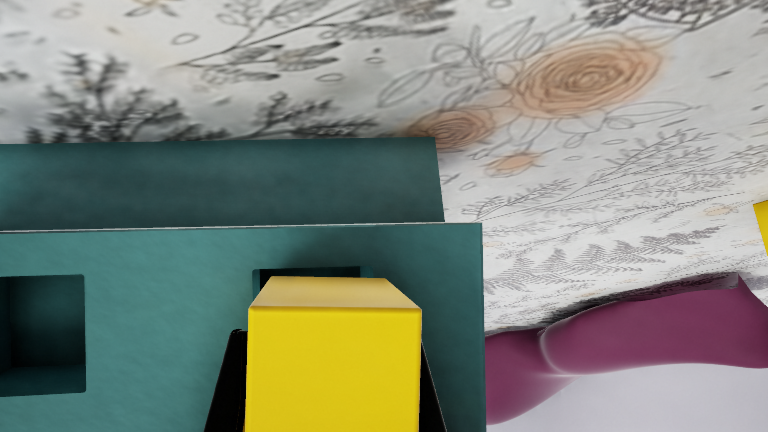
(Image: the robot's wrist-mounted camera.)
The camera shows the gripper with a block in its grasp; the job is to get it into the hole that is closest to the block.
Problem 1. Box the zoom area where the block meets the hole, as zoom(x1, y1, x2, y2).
zoom(210, 192, 450, 432)
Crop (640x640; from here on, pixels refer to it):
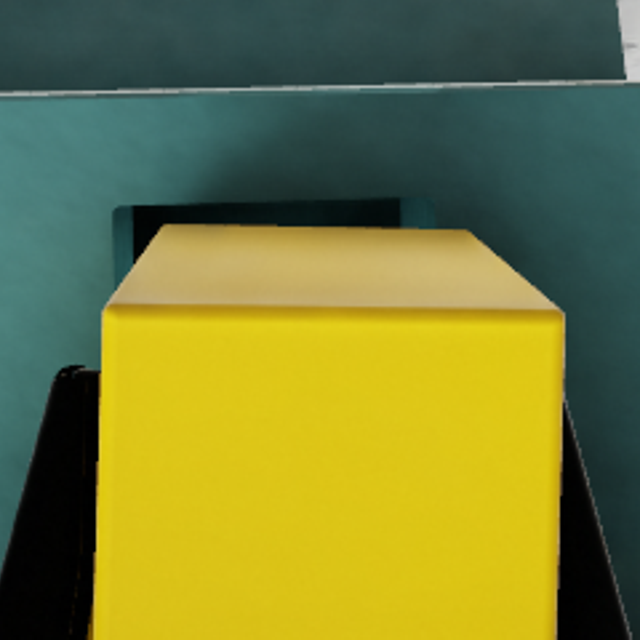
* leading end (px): (312, 369)
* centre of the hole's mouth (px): (278, 351)
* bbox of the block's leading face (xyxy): [152, 222, 470, 513]
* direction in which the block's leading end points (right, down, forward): [-0.11, 0.00, 0.99]
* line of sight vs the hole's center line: 9.2°

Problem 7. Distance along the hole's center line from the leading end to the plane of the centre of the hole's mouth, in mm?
Hard to tell from nearly end-on: about 0 to 13 mm. A side view would settle it.
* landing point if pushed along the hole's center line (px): (312, 367)
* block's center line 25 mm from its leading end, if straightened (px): (330, 429)

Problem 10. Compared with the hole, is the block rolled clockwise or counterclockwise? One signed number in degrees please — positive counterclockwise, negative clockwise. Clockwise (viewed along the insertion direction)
-2.7

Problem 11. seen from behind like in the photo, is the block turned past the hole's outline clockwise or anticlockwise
clockwise

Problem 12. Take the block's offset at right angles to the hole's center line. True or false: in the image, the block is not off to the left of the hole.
True

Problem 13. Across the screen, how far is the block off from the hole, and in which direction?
3 mm to the right

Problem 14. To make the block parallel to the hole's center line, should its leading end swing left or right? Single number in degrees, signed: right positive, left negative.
-1.6

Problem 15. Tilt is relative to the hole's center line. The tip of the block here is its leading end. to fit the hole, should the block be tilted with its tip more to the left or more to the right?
left

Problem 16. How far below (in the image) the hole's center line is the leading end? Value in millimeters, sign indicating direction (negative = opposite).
1
